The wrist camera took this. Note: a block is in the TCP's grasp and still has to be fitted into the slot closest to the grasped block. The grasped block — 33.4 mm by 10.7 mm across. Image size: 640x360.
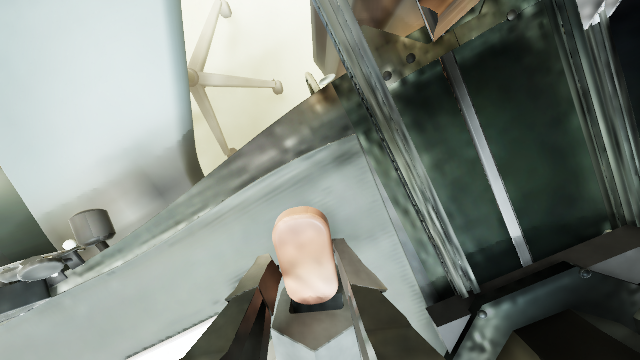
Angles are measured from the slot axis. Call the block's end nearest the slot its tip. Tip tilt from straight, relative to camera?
8° away from the camera.
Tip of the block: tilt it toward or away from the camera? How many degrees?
Toward, 8°
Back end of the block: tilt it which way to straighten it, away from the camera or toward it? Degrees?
Away from the camera, 8°
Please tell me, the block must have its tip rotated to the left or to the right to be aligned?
To the left.
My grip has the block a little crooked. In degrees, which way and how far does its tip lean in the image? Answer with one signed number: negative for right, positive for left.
-3°
